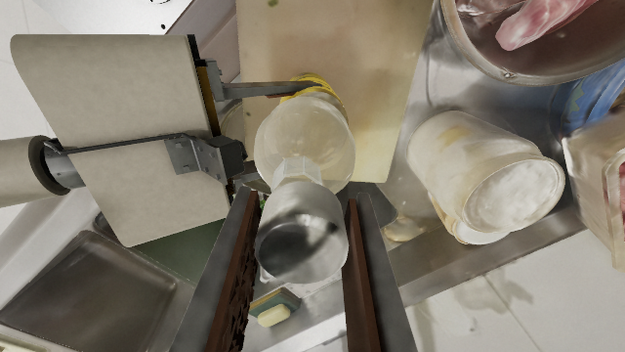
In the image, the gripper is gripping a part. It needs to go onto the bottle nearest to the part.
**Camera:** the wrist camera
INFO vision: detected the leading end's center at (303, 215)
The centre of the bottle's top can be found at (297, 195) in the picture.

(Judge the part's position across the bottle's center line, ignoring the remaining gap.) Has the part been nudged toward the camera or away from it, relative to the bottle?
Toward it
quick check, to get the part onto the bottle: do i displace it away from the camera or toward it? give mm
away from the camera, 3.4 mm
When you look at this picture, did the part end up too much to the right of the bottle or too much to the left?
right
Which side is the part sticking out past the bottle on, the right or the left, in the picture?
right
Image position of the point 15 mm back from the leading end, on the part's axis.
(301, 244)
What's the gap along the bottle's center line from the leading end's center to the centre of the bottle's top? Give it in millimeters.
18.0 mm
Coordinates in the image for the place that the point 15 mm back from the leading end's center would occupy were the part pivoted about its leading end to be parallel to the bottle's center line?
(302, 245)
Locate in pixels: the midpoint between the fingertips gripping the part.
(303, 216)
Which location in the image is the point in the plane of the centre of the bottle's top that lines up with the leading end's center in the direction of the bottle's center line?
(303, 189)
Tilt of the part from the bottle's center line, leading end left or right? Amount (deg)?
1° right
